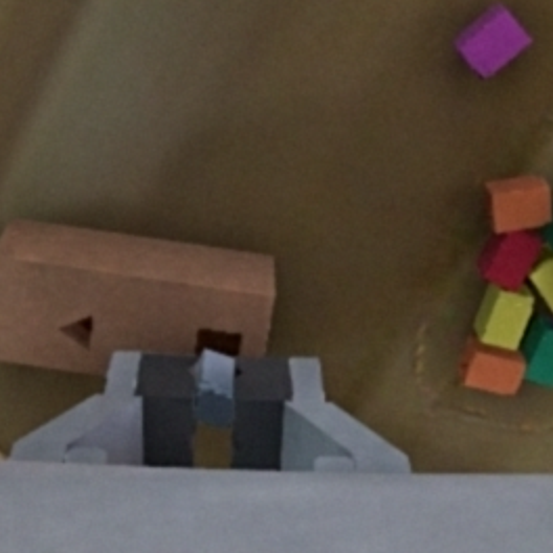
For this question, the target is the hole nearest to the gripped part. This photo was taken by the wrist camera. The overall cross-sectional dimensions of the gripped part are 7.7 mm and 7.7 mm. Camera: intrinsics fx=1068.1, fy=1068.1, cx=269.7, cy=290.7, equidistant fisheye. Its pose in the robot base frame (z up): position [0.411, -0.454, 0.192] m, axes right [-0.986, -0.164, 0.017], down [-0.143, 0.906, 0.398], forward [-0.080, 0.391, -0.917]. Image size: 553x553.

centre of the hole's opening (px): [218, 351]
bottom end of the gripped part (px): [216, 370]
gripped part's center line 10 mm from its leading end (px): [215, 405]
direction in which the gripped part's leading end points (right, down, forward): [-0.01, -0.53, 0.85]
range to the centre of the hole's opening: 19.3 cm
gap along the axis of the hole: 3.0 mm
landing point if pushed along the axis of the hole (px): [217, 363]
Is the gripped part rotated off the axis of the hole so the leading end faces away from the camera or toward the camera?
toward
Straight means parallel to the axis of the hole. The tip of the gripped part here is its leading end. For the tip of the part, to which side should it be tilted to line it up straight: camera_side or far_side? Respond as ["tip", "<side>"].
["tip", "far_side"]
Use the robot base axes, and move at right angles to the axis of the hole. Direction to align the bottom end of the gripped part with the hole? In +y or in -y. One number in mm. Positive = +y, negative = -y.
-2.3
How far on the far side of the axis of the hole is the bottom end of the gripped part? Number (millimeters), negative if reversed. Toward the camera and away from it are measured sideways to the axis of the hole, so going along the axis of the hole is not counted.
2.3
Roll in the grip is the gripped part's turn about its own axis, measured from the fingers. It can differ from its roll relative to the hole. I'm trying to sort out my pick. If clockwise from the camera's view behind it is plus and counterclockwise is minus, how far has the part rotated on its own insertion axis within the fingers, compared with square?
19°
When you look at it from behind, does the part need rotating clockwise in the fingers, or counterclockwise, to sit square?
counterclockwise
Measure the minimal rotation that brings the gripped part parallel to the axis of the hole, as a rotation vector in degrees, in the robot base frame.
[8, 1, 0]
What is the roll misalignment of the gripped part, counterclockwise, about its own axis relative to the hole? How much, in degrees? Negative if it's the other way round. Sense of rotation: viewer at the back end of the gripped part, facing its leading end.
-13
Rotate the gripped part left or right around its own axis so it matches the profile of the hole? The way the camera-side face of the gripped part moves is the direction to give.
left
